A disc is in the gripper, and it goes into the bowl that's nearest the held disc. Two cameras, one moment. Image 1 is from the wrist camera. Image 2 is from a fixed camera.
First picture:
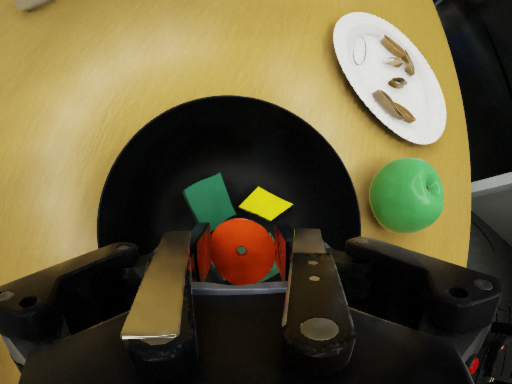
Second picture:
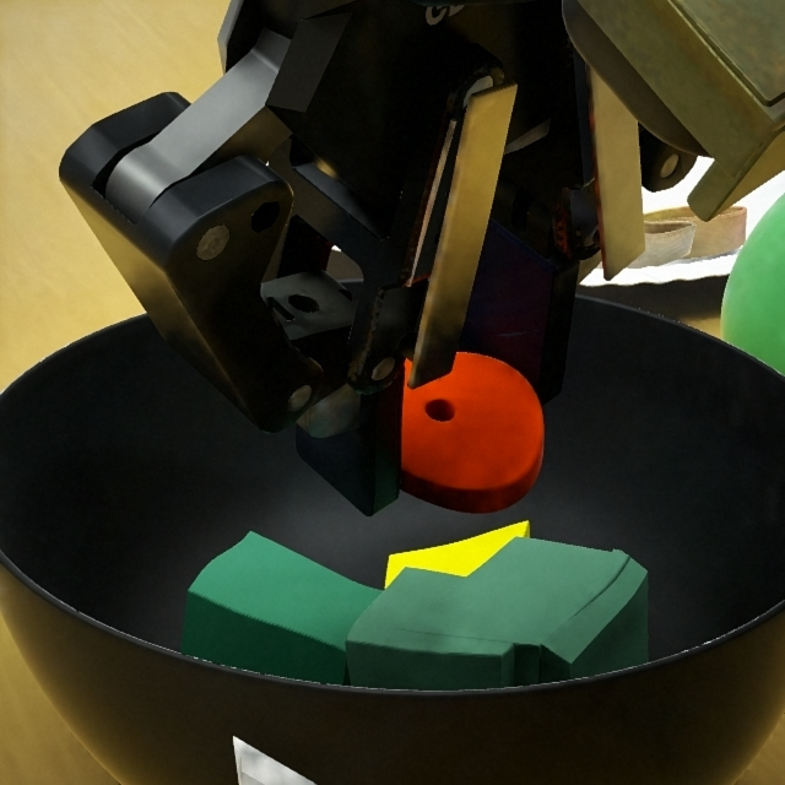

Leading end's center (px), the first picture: (242, 251)
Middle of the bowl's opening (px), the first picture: (242, 225)
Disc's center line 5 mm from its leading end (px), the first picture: (242, 254)
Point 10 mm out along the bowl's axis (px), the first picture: (246, 224)
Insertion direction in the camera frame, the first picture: [-0.27, 0.18, 0.95]
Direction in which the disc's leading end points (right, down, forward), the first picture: [-0.03, -0.08, 1.00]
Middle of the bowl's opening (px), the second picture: (408, 451)
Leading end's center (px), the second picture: (451, 446)
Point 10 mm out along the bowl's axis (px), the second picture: (409, 405)
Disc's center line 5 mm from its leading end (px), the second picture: (452, 427)
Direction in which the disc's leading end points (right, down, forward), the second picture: [0.01, 0.69, 0.72]
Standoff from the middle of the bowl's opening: 8 mm
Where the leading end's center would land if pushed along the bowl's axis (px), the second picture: (450, 482)
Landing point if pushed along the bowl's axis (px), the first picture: (240, 250)
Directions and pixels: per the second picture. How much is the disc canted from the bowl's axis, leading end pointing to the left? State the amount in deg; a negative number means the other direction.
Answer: -0.7
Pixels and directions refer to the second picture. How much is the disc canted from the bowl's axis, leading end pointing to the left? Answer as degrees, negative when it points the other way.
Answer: -0.7
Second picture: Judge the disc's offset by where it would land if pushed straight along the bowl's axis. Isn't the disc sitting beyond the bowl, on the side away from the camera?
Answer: No
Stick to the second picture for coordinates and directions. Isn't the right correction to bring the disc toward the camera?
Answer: No
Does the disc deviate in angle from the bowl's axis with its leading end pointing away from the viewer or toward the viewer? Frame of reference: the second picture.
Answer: Away
